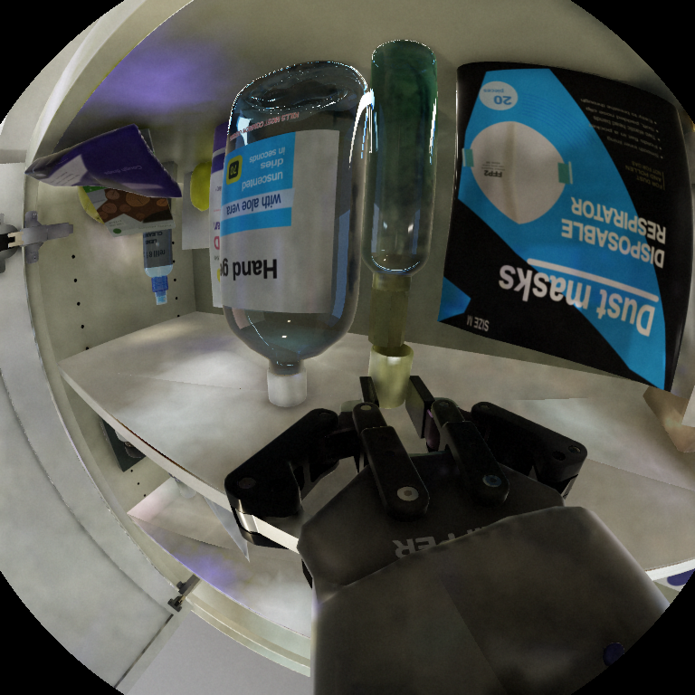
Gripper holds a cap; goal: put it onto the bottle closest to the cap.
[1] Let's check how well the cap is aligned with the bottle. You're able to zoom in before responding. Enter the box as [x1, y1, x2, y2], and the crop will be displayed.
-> [350, 320, 470, 440]
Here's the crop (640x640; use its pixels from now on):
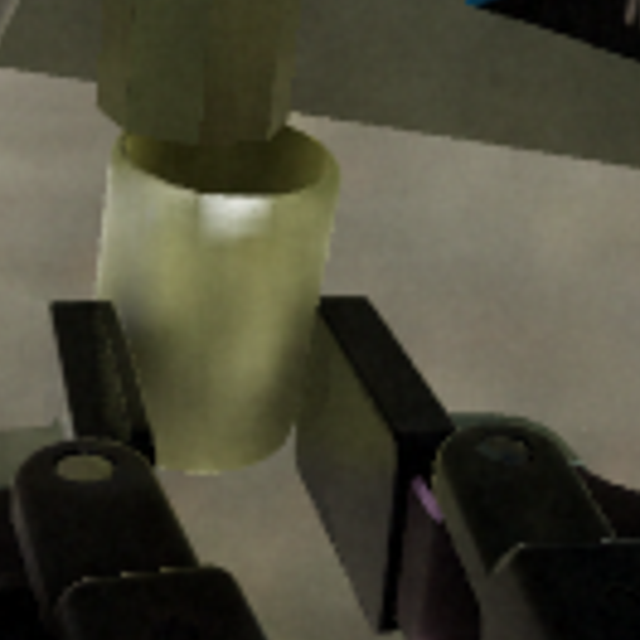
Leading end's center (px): [227, 151]
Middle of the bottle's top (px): [192, 113]
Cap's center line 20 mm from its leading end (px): [209, 312]
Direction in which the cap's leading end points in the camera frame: [0.03, -0.91, -0.42]
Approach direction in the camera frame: [0.04, -0.94, -0.35]
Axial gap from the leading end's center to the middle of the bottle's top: 3.0 mm
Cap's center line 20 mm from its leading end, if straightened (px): [210, 319]
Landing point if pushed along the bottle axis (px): [230, 124]
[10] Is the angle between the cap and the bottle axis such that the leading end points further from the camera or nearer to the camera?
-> Nearer
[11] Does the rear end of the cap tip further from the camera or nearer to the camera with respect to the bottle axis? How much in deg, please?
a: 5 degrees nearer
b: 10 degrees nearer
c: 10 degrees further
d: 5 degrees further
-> d
